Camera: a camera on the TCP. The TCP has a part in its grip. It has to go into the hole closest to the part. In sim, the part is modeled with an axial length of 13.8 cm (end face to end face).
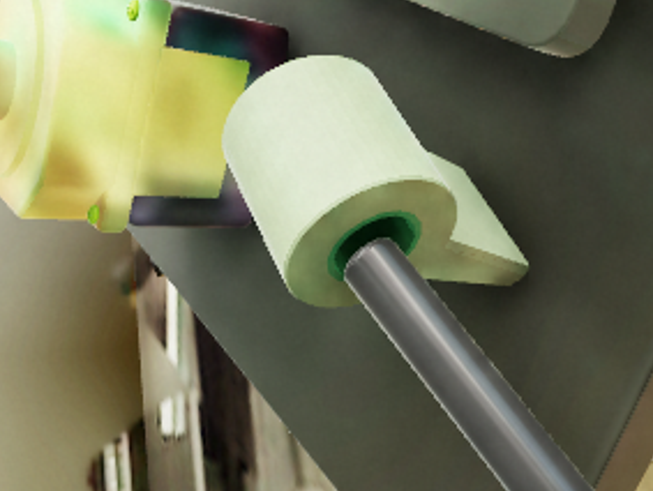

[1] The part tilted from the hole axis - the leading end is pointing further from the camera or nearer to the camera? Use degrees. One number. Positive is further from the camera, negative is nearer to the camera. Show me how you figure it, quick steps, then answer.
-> If it were straight, the part would be seen about 57° from end-on
It's seen about 71° from end-on
Its tail end leans 71 - 57 = 14° further from the camera, so its leading end points nearer to the camera
=> -14

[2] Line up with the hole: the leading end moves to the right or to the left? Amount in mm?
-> Right, 2.2 mm

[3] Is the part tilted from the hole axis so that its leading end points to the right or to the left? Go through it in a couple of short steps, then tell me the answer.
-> Leading end at x=364, y=254
30 mm back along its center line: x=468, y=385
If it were straight, that would be at x=441, y=391
The difference has a component of 26.6 px to the right
At about 6.07 px/mm, that's 26.6 / 6.07 = 4.4 mm
Its tail end leans asin(4.4 / 30) = 8° that way, so its leading end points to the left
=> Left

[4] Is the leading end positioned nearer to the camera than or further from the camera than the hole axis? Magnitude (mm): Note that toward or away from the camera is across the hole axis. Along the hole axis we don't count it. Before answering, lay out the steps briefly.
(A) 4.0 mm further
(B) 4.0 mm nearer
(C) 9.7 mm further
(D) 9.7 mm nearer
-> Leading end at x=364, y=254, hole at x=375, y=248
Gap along the axis ≈ 2.6 mm
Pushed straight in, it lands at x=358, y=243
Its miss has a component of 11.9 px nearer to the camera
Scale that way ≈ 3.01 px/mm
Offset = 11.9 / 3.01 = 4.0 mm
=> B

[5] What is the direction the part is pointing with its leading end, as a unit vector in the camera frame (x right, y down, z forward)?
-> [-0.61, -0.75, 0.25]

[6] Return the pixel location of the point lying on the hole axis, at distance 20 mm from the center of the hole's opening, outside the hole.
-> x=423, y=332

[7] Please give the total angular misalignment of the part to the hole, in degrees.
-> 16 deg
